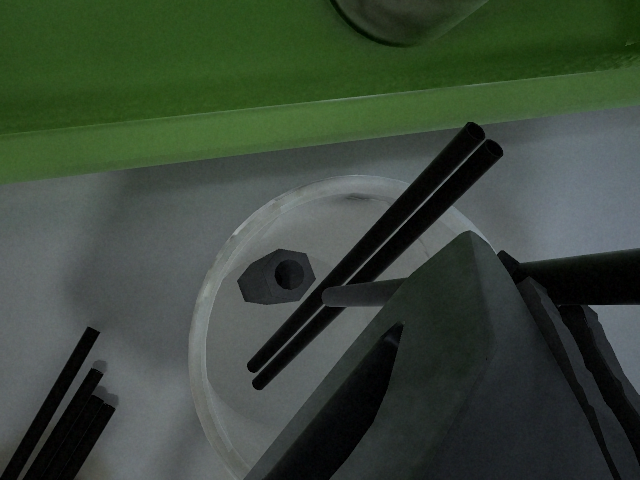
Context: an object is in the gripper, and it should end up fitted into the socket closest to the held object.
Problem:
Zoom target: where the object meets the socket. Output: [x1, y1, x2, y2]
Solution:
[230, 220, 400, 390]
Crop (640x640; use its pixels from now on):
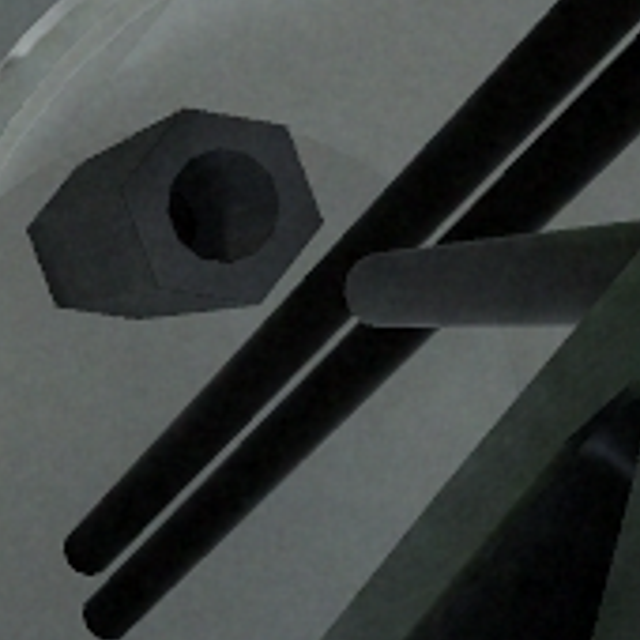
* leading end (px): (380, 290)
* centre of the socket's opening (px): (223, 205)
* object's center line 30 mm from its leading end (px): (539, 279)
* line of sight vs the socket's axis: 12.5°
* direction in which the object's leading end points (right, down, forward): [-0.23, 0.10, 0.97]
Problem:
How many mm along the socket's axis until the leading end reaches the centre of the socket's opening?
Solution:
Can't tell exactly from nearly end-on: probably 8 to 25 mm. A side view would settle it.
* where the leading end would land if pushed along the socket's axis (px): (294, 300)
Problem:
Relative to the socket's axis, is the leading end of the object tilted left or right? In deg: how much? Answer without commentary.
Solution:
right, 1.4°
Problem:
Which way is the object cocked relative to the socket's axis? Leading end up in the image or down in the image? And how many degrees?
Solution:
up, 0.9°
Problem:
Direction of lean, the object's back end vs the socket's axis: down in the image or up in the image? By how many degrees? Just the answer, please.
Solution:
down, 0.9°
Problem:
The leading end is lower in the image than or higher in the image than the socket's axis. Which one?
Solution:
lower
